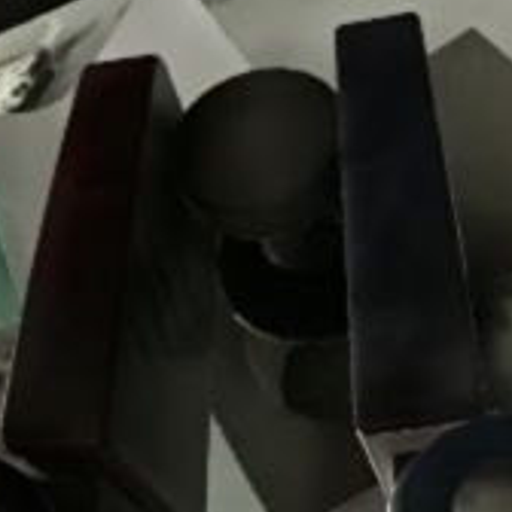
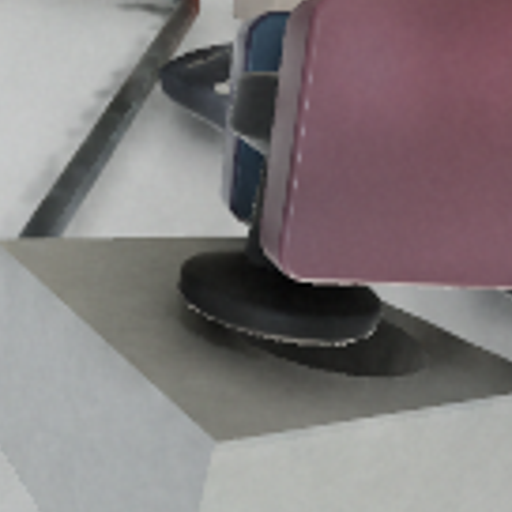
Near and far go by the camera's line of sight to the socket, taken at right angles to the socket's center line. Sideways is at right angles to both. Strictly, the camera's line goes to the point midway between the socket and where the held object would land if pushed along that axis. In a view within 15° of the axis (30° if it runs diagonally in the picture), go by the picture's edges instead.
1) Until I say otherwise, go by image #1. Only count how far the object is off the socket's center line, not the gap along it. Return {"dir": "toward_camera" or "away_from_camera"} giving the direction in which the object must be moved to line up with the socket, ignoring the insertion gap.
{"dir": "toward_camera"}
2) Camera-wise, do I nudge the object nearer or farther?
nearer
